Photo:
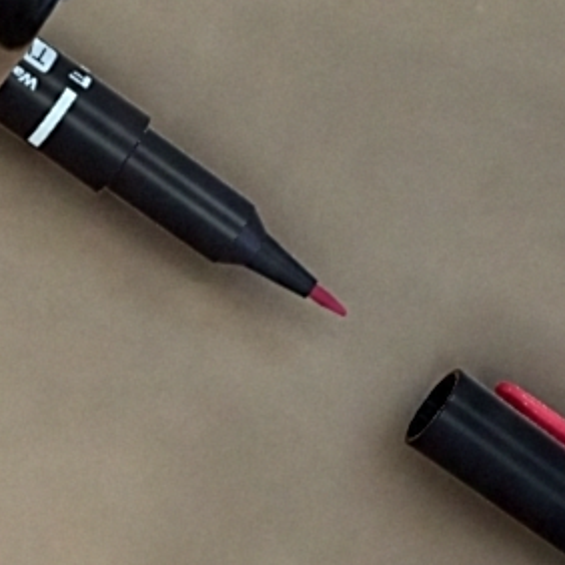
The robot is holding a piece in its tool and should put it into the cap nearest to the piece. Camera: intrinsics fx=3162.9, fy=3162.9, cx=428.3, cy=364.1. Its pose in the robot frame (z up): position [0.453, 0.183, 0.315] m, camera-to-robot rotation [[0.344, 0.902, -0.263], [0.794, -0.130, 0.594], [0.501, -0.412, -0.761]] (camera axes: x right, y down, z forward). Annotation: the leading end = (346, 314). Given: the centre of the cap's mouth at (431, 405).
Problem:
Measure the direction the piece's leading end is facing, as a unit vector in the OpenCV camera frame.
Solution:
[0.79, 0.57, 0.22]
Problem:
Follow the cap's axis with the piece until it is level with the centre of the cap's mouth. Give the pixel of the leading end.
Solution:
(442, 384)
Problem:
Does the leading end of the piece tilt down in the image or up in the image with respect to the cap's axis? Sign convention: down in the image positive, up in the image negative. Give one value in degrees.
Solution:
0
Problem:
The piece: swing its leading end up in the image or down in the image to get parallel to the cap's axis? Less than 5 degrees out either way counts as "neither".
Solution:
neither
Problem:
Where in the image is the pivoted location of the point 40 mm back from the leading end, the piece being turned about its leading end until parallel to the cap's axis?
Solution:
(64, 109)
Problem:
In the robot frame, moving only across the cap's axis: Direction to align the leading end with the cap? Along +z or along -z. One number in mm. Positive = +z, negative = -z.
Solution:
0
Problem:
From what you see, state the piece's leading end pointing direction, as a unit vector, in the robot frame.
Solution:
[0.73, 0.69, 0.00]
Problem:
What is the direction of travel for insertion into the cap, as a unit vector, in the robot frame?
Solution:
[0.73, 0.68, 0.00]
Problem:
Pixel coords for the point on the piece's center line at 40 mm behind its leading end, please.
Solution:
(63, 111)
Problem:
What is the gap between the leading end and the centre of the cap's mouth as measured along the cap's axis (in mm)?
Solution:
14 mm
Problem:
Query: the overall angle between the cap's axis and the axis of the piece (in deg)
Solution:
1 degree
